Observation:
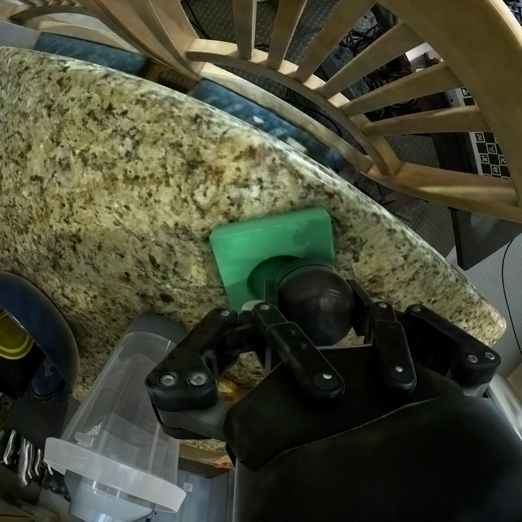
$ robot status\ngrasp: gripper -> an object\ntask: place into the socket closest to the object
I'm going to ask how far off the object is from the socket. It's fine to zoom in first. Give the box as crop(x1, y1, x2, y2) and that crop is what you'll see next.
crop(190, 170, 420, 400)
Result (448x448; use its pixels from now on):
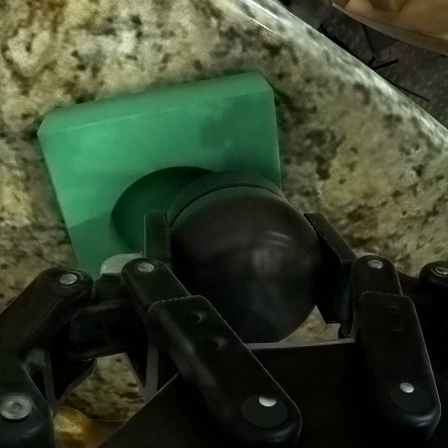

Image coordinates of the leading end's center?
[228, 230]

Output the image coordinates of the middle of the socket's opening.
[181, 231]

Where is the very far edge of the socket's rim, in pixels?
[193, 285]

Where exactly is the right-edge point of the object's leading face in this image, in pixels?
[292, 216]

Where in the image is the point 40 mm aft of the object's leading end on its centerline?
[248, 295]

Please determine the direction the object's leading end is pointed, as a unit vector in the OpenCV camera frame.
[0.01, -0.39, 0.92]

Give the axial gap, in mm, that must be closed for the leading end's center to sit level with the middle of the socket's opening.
4.4 mm

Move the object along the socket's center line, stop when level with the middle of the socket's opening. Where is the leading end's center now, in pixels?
[226, 223]

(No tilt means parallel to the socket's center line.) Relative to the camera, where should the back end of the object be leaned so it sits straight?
Away from the camera

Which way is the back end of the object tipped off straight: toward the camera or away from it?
The back end is tipped toward the camera.

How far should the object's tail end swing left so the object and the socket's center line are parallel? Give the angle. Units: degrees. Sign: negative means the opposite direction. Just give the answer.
1.0

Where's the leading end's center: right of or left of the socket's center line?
Right

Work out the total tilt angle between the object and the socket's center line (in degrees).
5.0°

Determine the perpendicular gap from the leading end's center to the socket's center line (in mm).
17.1 mm
